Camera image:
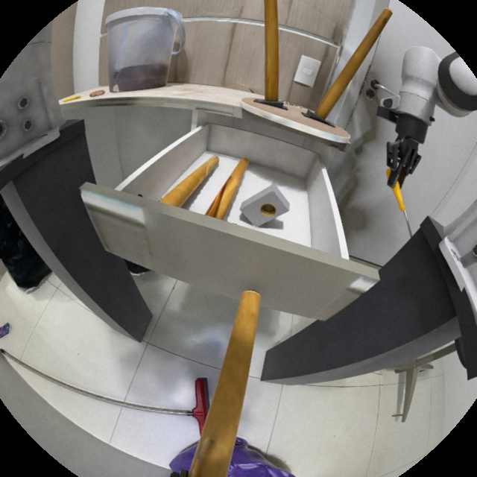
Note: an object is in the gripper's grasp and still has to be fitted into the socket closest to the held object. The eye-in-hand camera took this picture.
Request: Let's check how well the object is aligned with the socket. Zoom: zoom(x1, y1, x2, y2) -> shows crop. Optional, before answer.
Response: zoom(170, 170, 360, 360)
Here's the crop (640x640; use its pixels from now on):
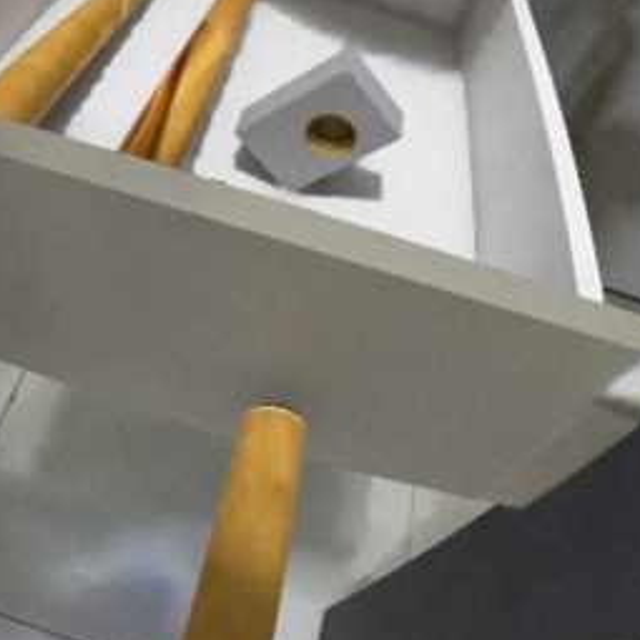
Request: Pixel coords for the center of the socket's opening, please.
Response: [330, 136]
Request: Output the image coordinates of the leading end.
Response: [276, 413]
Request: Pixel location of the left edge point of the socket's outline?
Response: [304, 131]
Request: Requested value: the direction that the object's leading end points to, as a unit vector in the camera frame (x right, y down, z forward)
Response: [0.19, -0.63, 0.75]
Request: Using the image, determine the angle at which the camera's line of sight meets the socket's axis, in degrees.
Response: 37.0°
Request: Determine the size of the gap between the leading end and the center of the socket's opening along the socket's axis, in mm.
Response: 148.7 mm
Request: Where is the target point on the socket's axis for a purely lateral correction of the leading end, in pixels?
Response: [280, 396]
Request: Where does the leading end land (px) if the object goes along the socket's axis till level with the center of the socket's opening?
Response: [326, 155]
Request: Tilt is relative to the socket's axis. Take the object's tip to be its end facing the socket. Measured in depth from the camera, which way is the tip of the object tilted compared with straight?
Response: Away from the camera
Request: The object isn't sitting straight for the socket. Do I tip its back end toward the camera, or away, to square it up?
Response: Away
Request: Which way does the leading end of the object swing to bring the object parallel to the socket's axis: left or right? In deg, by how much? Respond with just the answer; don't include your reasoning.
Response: right, 1.1°
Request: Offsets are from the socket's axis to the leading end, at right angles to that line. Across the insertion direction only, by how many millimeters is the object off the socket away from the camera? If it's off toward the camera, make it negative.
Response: +12.7 mm
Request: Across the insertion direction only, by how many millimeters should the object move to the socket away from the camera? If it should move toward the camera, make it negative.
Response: -12.7 mm
